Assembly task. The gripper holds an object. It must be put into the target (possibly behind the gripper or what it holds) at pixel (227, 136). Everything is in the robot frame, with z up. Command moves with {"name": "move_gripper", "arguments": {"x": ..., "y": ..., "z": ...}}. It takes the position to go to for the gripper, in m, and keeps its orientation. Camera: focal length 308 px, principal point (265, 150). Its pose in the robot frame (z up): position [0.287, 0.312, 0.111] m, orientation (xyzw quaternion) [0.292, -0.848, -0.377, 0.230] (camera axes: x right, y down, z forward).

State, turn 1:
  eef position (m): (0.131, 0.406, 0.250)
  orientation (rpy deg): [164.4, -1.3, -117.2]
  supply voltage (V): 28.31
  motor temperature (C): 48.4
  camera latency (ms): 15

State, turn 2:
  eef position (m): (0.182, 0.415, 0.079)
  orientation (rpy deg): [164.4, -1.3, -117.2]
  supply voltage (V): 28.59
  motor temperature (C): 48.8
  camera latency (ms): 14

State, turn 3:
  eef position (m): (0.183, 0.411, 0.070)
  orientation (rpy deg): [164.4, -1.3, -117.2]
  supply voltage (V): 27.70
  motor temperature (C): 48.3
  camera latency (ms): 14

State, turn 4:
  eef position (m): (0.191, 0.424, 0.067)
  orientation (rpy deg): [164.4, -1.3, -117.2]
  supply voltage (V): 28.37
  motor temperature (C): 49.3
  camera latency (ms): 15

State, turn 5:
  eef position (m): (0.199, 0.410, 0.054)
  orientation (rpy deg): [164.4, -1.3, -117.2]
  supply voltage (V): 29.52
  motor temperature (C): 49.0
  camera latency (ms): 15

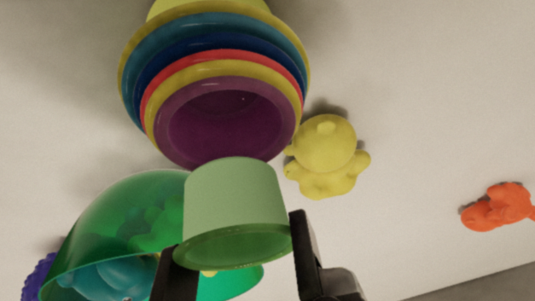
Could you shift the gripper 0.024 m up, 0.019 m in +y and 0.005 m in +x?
{"name": "move_gripper", "arguments": {"x": 0.204, "y": 0.429, "z": 0.078}}
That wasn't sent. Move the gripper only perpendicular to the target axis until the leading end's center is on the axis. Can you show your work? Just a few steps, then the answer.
Now at (0.199, 0.410, 0.054)
Move by (0.019, -0.023, 0.000)
x: 0.199 + 0.019 = 0.218
y: 0.410 - 0.023 = 0.387
z: 0.054 + 0.000 = 0.054
Answer: {"name": "move_gripper", "arguments": {"x": 0.218, "y": 0.387, "z": 0.054}}
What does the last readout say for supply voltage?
29.52 V
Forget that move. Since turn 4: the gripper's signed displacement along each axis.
(0.008, -0.014, -0.013)
